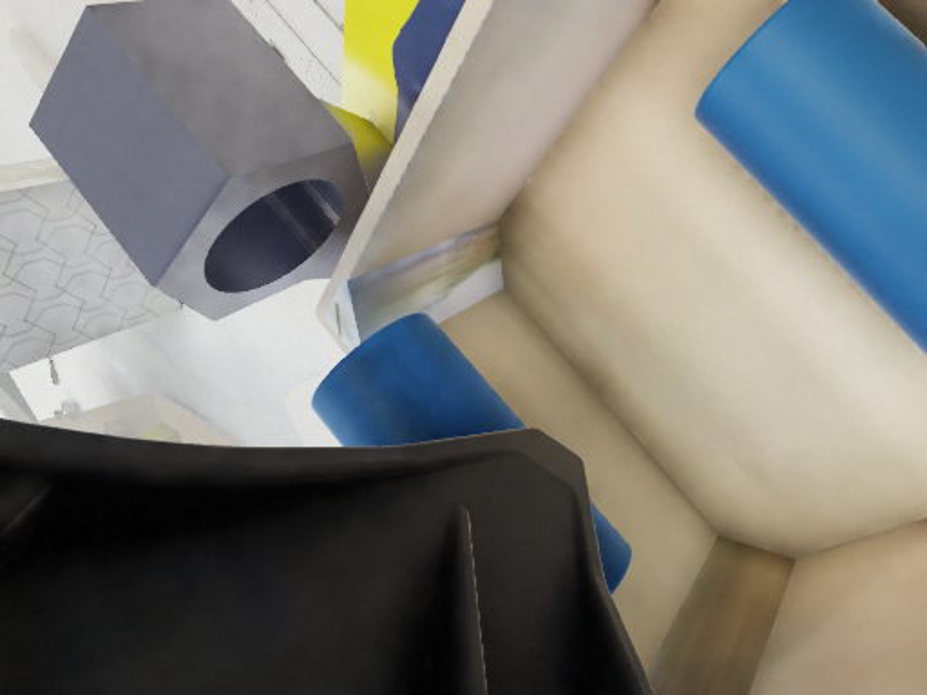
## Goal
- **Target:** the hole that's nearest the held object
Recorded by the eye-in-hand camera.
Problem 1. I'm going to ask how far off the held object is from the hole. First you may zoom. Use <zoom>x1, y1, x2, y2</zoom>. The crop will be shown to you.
<zoom>80, 100, 550, 570</zoom>
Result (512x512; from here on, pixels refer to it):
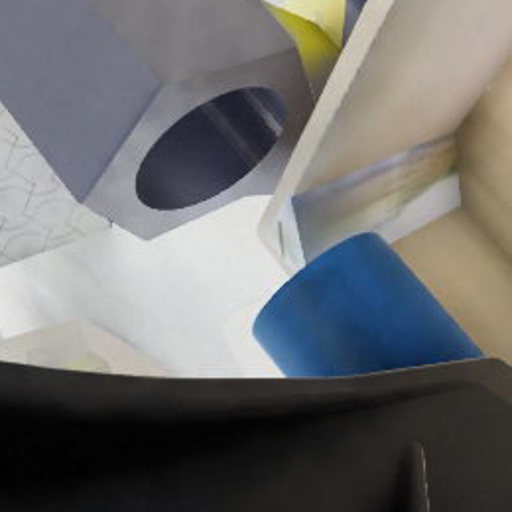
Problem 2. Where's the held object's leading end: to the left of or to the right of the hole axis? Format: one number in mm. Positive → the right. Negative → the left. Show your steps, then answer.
Leading end at [315, 282], hole at [215, 152]
Gap along the axis ≈ 33.3 mm
Pushed straight in, it lands at [208, 151]
Its miss has a component of 5.3 px to the left
Scale that way ≈ 5.21 px/mm
Offset = 5.3 / 5.21 = 1.0 mm
So: -1.0
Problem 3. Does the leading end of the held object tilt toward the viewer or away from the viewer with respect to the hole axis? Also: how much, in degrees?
1 deg away
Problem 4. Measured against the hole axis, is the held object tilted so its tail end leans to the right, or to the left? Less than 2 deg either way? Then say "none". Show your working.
Leading end at [315, 282]
20 mm back along its center line: [385, 366]
If it were straight, that would be at [384, 366]
The difference has a component of 0.8 px to the right
At about 5.61 px/mm, that's 0.8 / 5.61 = 0.1 mm
Its tail end leans asin(0.1 / 20) = 0° that way
So: none
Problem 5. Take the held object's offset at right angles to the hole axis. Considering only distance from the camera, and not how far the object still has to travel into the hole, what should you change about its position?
Move it farther from the camera
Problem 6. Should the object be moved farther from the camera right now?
Yes
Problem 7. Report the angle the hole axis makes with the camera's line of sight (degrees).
62
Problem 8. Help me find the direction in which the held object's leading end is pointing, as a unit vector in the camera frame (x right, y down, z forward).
[-0.65, -0.75, 0.16]
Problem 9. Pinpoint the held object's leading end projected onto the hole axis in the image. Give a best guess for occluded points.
[321, 280]
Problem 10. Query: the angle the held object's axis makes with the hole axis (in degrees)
1
